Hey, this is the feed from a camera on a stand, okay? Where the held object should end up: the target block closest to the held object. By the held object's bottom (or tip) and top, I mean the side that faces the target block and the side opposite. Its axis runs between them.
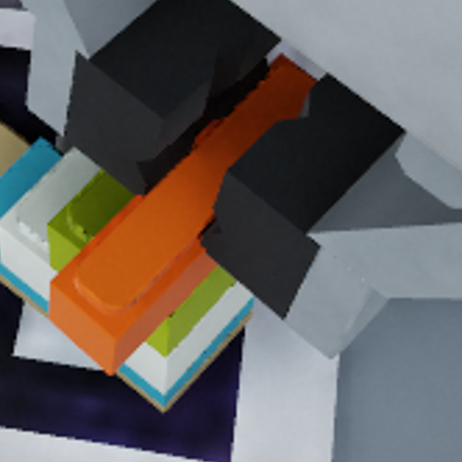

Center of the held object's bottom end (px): (192,232)
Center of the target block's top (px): (157,208)
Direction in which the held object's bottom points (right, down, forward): [0.06, 0.50, 0.86]
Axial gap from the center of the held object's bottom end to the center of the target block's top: 4.5 mm
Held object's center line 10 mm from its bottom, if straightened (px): (197,179)
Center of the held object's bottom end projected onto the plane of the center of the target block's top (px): (190,253)
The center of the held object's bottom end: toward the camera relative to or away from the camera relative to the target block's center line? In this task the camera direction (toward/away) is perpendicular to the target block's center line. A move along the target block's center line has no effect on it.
Toward
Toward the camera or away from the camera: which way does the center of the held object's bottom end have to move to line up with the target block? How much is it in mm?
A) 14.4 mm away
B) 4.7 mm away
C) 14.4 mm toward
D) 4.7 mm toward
B
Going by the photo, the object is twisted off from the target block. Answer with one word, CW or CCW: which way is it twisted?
CW
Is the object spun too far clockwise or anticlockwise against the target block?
clockwise
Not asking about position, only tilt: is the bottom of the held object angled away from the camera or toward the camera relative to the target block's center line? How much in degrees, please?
Away, 4°
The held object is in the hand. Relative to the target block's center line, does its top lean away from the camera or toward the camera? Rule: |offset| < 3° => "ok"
Toward
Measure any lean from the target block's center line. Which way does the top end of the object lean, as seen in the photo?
Right
